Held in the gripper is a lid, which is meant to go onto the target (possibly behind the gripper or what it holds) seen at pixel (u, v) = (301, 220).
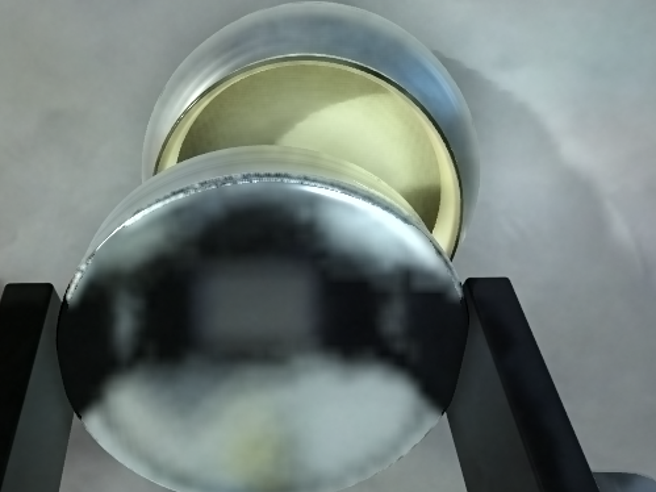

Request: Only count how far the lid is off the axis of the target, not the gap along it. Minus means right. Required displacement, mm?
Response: -4 mm
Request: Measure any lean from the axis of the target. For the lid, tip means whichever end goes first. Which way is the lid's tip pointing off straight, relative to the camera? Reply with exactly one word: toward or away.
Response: toward
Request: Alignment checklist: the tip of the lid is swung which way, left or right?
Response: left
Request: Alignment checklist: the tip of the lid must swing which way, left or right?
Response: right
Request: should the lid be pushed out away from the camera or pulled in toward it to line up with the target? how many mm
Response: pulled in toward the camera, 15 mm
